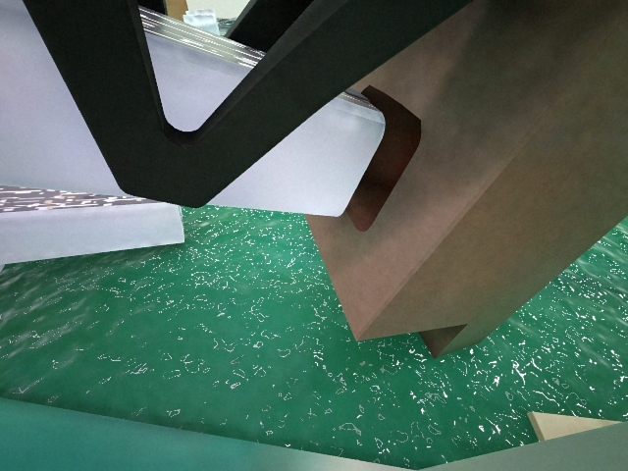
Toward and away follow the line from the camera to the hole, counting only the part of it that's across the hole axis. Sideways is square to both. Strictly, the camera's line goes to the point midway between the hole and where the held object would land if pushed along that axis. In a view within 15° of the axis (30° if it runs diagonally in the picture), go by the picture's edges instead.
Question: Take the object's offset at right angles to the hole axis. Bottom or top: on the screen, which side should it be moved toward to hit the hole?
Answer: bottom

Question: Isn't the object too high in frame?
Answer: Yes

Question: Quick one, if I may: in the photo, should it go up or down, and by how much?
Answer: Down, 1 mm

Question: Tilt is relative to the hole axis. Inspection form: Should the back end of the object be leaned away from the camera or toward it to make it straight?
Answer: The back end should be leaned 2° away from the camera.

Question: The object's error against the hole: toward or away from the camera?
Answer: Away

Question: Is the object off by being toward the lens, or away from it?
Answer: Away from the lens, 7 mm.
